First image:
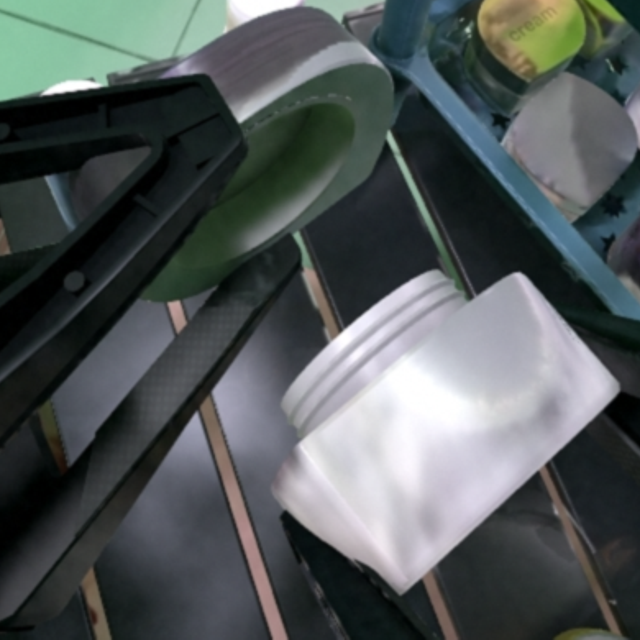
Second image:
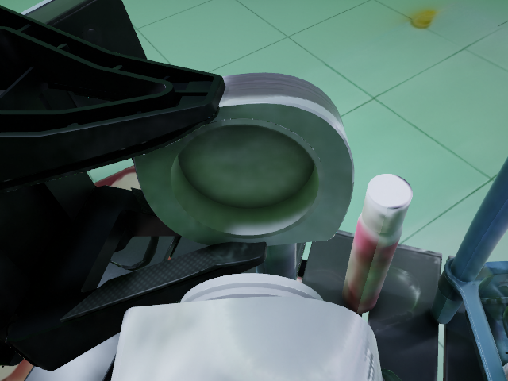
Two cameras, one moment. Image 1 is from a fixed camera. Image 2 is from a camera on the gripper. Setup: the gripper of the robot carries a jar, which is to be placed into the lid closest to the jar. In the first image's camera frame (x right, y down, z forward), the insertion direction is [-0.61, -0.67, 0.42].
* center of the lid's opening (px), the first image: (266, 189)
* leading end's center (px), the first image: (363, 340)
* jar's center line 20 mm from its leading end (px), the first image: (441, 435)
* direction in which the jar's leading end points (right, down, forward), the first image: [-0.62, -0.69, 0.36]
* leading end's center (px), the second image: (252, 313)
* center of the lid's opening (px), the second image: (244, 186)
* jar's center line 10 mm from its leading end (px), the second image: (252, 354)
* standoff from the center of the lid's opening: 25.0 mm
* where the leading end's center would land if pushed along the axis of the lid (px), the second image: (255, 236)
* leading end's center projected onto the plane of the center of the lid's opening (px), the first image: (277, 234)
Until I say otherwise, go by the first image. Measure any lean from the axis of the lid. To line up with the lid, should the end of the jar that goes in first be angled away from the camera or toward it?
away
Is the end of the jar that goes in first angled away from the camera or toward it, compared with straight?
toward
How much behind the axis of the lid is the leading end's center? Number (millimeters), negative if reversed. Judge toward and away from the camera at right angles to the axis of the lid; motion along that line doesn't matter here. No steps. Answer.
18.9
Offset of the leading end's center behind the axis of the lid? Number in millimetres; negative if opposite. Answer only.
18.9
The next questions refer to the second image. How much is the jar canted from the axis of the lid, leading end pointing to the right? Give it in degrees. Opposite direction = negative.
-1
